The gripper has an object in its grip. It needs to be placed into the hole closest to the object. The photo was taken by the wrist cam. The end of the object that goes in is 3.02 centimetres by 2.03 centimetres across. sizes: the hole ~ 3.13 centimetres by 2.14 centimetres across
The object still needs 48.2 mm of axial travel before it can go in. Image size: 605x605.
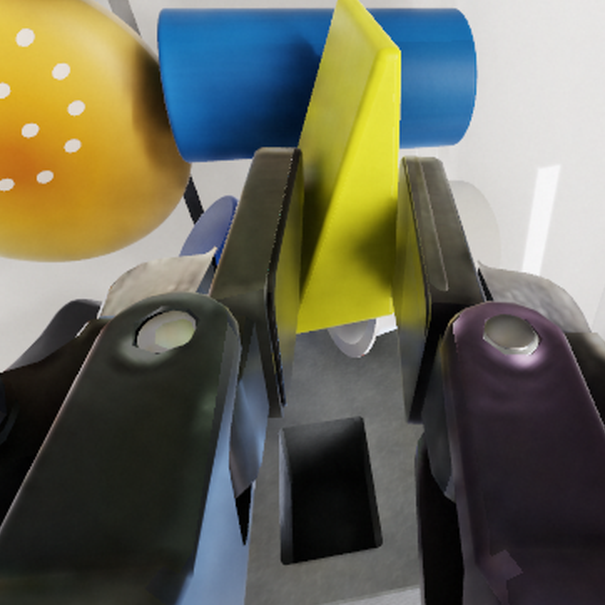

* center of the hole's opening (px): (326, 482)
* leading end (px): (329, 272)
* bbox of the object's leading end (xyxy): [273, 221, 396, 338]
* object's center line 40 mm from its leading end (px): (305, 72)
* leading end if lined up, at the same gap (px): (308, 346)
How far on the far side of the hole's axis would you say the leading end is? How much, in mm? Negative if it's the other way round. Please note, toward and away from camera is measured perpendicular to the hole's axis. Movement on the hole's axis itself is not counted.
18.3
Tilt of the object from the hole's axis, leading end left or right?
right
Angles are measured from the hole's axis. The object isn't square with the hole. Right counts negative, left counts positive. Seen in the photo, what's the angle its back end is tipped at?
2°
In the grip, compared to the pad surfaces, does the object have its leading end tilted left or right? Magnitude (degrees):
right, 6 degrees
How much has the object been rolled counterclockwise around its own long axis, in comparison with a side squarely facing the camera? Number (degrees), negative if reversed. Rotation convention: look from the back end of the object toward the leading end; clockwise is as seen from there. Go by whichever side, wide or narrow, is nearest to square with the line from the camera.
4
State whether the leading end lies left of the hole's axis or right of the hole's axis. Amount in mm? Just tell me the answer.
right, 5.0 mm
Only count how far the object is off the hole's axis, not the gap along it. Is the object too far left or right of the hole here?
right
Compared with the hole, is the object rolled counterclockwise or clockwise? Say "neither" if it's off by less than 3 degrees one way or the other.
counterclockwise
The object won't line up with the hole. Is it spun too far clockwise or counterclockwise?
It's spun 4° too far counterclockwise.
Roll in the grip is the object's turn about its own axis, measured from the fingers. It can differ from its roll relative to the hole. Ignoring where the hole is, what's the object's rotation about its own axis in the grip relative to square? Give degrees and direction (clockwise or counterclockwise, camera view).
11° counterclockwise
